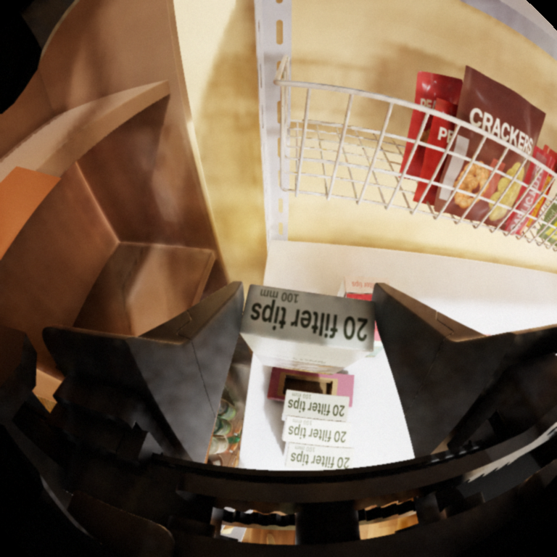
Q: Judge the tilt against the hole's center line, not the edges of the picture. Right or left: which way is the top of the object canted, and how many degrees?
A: Left, 2 degrees
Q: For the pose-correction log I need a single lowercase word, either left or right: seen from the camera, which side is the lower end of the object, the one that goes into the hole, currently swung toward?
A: right
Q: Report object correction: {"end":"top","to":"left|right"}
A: {"end":"top","to":"right"}
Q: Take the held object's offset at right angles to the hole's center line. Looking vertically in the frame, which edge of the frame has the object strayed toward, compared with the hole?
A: The top edge
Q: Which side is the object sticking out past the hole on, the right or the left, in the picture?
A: left
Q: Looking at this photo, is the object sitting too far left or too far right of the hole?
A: It's sitting too far left.
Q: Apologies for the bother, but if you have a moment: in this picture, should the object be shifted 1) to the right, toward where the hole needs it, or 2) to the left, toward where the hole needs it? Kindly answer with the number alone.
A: 1
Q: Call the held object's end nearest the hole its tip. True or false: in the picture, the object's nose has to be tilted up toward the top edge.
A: False
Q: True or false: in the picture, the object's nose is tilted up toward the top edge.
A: True
